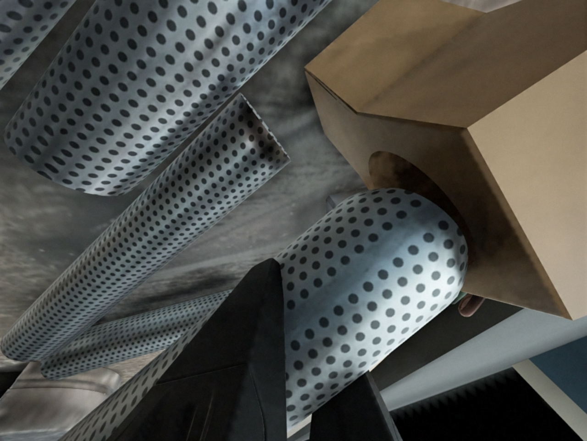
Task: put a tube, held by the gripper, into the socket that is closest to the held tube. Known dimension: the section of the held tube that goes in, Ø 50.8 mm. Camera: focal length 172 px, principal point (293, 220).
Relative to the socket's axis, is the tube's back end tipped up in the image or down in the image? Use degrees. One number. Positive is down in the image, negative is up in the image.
+9
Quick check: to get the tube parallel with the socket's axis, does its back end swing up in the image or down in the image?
up
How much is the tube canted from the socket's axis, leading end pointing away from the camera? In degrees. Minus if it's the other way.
+6
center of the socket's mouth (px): (408, 207)
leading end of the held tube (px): (408, 227)
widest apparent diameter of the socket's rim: 148 px
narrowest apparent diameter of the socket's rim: 54 px
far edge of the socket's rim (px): (394, 218)
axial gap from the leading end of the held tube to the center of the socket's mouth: 4.9 mm
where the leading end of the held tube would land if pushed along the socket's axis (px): (420, 220)
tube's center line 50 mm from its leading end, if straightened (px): (305, 286)
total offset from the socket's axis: 6.7 mm
